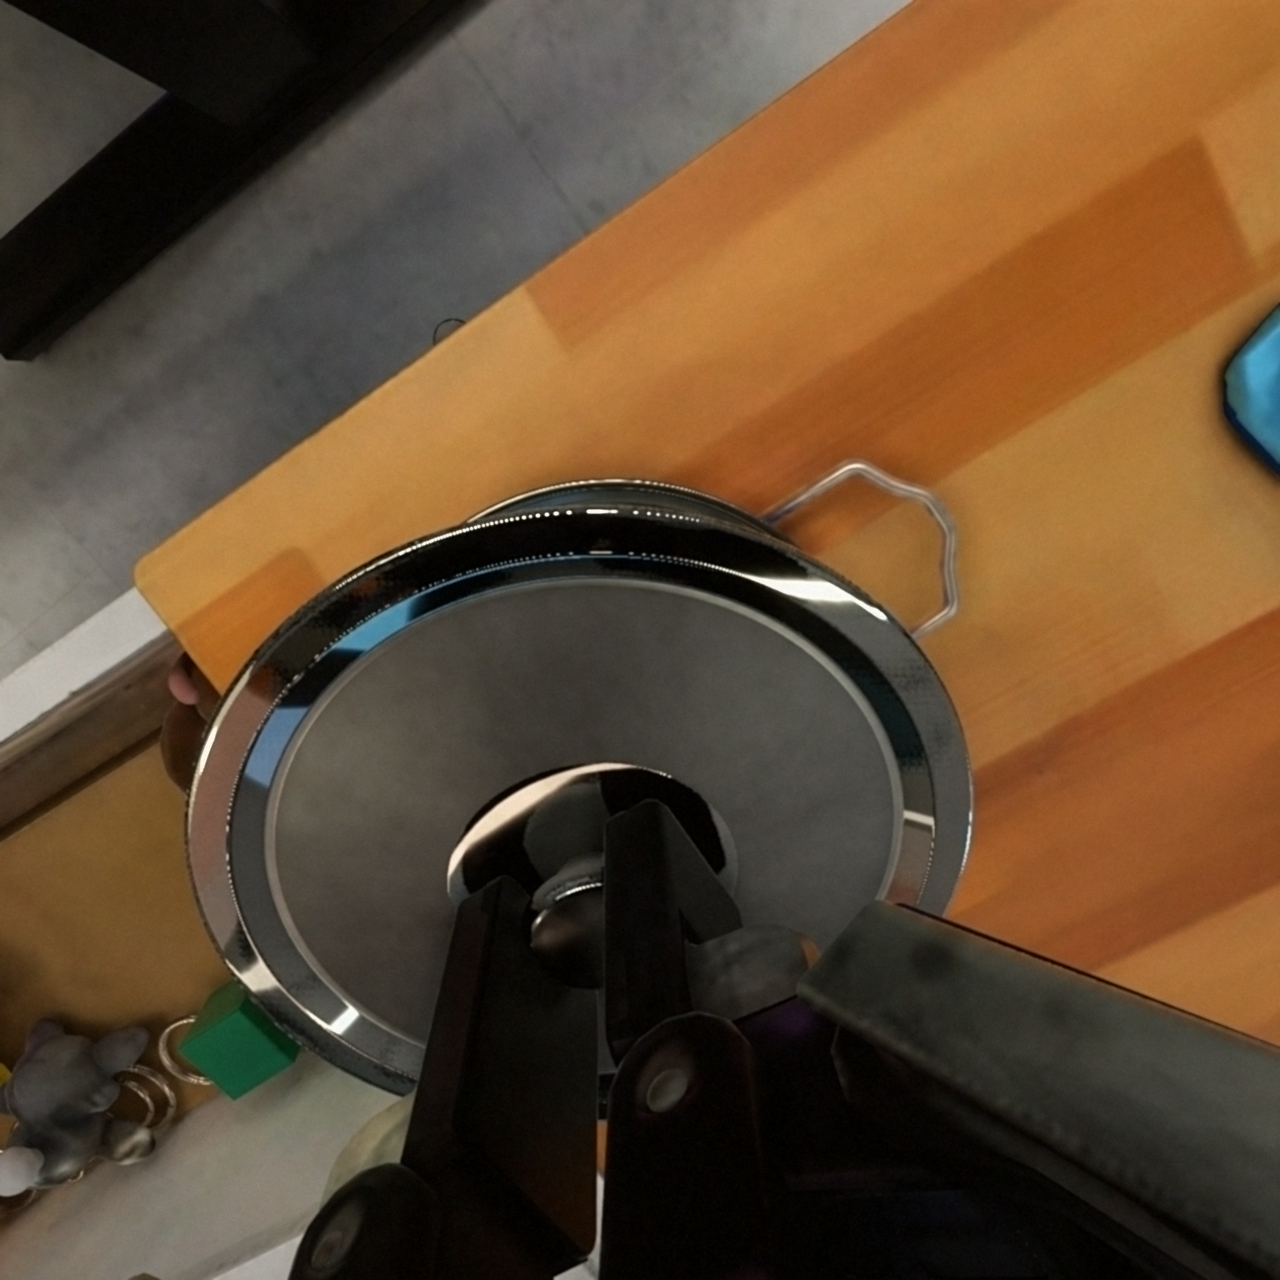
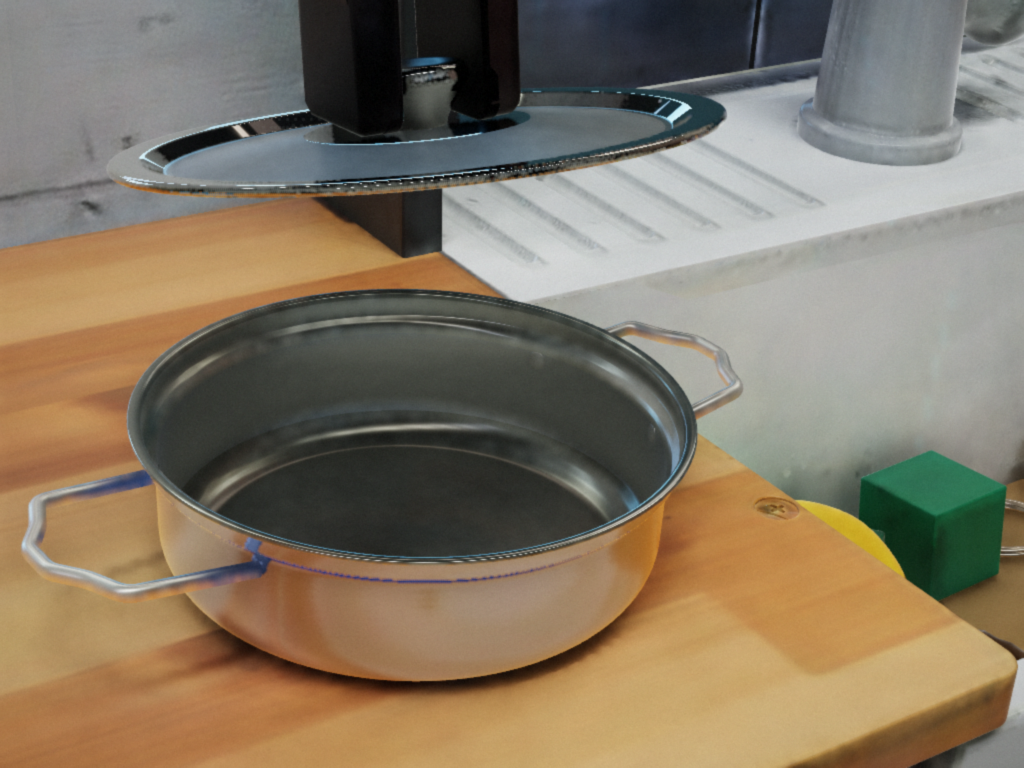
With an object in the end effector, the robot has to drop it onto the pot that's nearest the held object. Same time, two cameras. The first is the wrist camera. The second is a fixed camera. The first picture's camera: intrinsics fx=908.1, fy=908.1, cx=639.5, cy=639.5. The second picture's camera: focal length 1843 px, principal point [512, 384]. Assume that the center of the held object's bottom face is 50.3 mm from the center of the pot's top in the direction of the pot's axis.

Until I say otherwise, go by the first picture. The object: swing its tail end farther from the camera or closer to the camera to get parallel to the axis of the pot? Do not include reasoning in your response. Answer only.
Closer
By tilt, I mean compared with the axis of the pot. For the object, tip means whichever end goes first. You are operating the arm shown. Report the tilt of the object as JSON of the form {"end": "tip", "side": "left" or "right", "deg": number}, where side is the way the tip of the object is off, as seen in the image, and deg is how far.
{"end": "tip", "side": "left", "deg": 10}
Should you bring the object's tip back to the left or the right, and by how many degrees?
The right, 10°
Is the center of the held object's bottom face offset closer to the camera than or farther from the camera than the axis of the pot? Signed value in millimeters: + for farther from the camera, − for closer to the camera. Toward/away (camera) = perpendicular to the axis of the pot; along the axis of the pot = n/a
-5.8
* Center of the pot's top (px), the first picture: [616, 750]
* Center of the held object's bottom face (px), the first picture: [594, 860]
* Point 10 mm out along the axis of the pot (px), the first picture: [612, 773]
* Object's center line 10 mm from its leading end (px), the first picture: [597, 916]
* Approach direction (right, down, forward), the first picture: [0.05, -0.27, 0.96]
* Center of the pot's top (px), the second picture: [414, 406]
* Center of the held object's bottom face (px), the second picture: [418, 149]
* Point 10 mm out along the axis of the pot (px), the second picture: [416, 356]
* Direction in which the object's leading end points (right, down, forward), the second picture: [0.08, 0.96, 0.27]
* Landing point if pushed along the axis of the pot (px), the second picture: [409, 422]
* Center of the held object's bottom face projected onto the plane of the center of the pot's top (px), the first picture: [620, 721]
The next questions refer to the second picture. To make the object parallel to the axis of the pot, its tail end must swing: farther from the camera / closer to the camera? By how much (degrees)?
12° closer
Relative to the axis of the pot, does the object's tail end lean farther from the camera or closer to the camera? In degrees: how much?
12° farther
